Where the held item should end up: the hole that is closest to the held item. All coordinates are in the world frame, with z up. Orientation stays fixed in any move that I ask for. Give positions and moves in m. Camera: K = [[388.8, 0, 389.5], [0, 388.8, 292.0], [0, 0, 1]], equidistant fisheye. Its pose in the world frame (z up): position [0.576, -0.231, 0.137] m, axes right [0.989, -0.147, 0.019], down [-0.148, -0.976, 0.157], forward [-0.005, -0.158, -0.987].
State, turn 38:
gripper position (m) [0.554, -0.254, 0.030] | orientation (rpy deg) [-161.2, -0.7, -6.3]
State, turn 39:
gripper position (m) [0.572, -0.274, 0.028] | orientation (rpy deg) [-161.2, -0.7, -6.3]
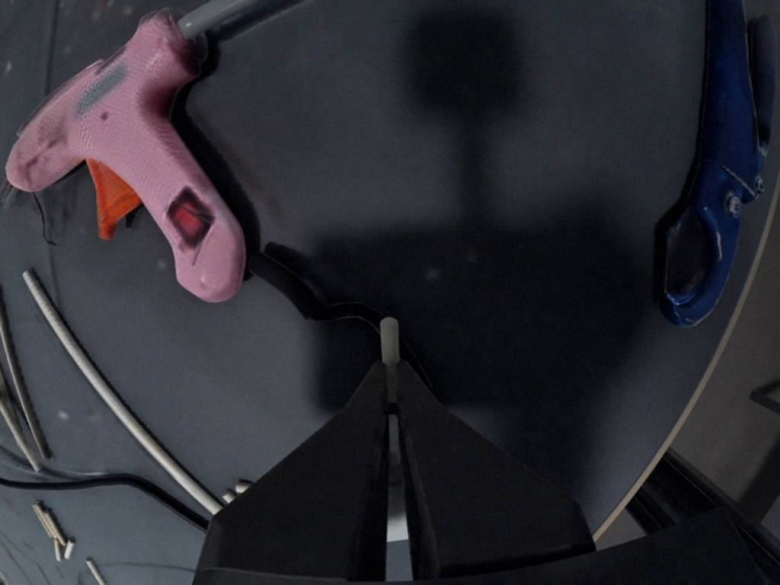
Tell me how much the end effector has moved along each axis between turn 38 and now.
[0.018, -0.020, -0.002]
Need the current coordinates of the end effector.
[0.572, -0.274, 0.028]
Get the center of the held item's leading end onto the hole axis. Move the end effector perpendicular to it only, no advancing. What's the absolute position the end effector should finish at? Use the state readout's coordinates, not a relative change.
[0.572, -0.274, 0.032]
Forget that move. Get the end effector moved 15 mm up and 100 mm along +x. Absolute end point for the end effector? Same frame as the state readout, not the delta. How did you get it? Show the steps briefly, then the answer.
Now at [0.572, -0.274, 0.028]
Move by [0.100, 0.000, 0.015]
x: 0.572 + 0.100 = 0.672
y: -0.274 + 0.000 = -0.274
z: 0.028 + 0.015 = 0.043
Answer: [0.672, -0.274, 0.043]
